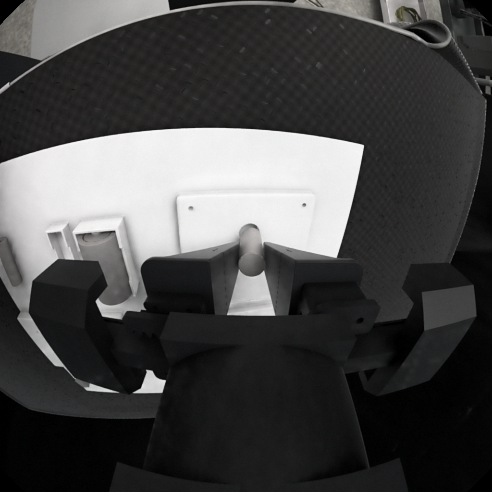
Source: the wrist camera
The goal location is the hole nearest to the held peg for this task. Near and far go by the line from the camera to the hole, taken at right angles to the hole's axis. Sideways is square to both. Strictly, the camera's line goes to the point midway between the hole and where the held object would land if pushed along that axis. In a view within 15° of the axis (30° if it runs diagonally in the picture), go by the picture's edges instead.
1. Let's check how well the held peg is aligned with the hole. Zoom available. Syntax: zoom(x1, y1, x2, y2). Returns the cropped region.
zoom(230, 180, 330, 280)
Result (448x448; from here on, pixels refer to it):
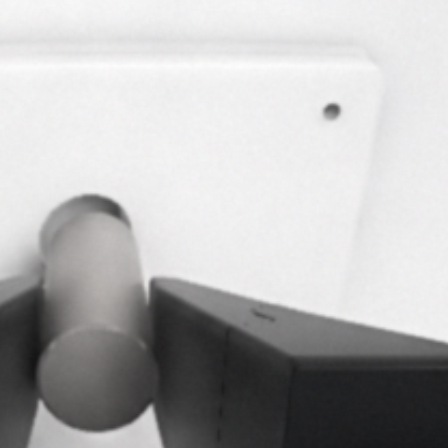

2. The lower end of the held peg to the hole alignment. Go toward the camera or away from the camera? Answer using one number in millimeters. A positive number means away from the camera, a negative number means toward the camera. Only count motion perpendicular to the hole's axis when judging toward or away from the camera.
-1

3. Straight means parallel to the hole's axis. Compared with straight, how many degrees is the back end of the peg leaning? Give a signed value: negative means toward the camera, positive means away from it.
-15°

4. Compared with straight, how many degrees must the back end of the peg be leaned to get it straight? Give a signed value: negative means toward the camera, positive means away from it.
+15°

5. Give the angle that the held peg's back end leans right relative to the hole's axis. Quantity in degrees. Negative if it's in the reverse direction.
-8
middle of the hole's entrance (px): [85, 238]
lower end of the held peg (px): [93, 255]
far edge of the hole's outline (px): [103, 273]
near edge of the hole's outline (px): [66, 200]
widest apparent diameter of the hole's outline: 96 px
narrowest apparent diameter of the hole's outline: 81 px
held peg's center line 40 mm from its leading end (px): [96, 351]
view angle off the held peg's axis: 20°
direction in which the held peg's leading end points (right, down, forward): [0.01, -0.37, 0.93]
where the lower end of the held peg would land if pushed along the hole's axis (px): [86, 240]
